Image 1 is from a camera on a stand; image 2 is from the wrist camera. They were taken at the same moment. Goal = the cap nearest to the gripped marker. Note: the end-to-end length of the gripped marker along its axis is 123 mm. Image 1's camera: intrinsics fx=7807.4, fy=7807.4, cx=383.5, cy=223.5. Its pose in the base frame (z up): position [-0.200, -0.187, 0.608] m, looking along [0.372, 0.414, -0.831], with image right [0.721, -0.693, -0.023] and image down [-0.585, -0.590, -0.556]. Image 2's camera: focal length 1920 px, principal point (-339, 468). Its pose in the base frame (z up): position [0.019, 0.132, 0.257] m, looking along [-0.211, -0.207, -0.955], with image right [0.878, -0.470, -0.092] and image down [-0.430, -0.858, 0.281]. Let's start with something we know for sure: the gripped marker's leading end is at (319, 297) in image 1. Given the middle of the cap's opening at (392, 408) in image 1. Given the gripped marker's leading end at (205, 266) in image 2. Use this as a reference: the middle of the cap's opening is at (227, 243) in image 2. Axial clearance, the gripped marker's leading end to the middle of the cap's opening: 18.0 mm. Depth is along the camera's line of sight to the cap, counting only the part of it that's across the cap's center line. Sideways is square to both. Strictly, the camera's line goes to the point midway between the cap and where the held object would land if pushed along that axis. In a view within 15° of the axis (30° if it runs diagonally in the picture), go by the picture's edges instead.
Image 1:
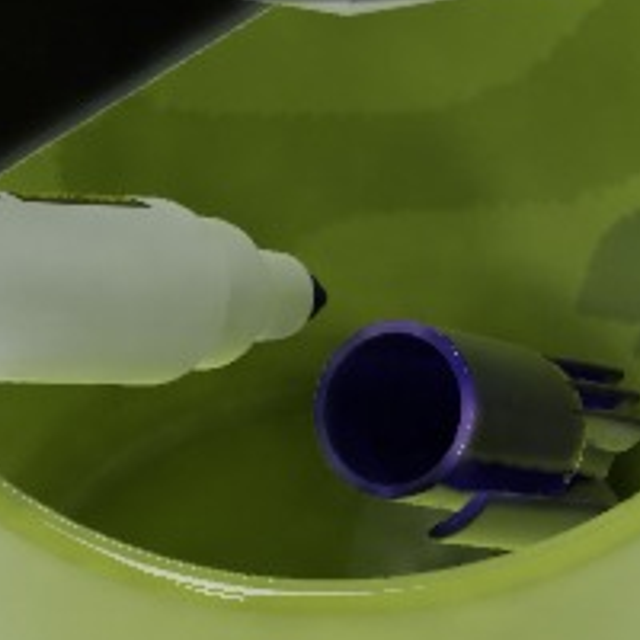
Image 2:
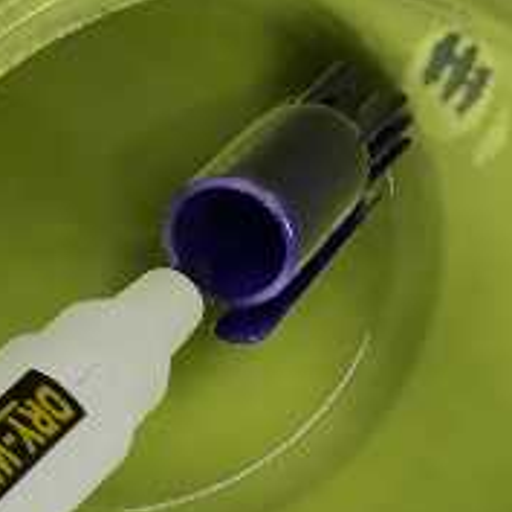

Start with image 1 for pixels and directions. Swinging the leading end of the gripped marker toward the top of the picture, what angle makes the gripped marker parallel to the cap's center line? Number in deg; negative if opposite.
-4.9
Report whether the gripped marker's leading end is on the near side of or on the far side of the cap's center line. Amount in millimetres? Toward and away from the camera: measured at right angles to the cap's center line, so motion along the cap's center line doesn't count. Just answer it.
near side, 0.3 mm
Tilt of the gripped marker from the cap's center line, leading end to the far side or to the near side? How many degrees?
near side, 1.4°
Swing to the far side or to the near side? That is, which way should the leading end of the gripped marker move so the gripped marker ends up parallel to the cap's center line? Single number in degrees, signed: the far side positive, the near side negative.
1.4
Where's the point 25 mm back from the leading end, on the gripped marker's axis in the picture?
(170, 291)
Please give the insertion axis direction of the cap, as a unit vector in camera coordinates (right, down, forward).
[0.44, 0.11, 0.89]
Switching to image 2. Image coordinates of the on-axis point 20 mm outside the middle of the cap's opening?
(150, 321)
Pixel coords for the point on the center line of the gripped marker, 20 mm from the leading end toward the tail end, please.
(106, 361)
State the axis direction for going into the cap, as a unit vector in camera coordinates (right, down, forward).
[0.59, -0.48, 0.65]
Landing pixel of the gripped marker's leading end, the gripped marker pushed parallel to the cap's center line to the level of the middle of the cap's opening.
(274, 197)
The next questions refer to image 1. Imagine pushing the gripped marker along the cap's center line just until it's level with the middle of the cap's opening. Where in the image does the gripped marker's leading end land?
(414, 318)
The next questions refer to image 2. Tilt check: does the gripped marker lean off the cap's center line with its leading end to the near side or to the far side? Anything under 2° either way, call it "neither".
near side
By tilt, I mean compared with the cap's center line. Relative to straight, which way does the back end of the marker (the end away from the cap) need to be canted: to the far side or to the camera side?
Camera side
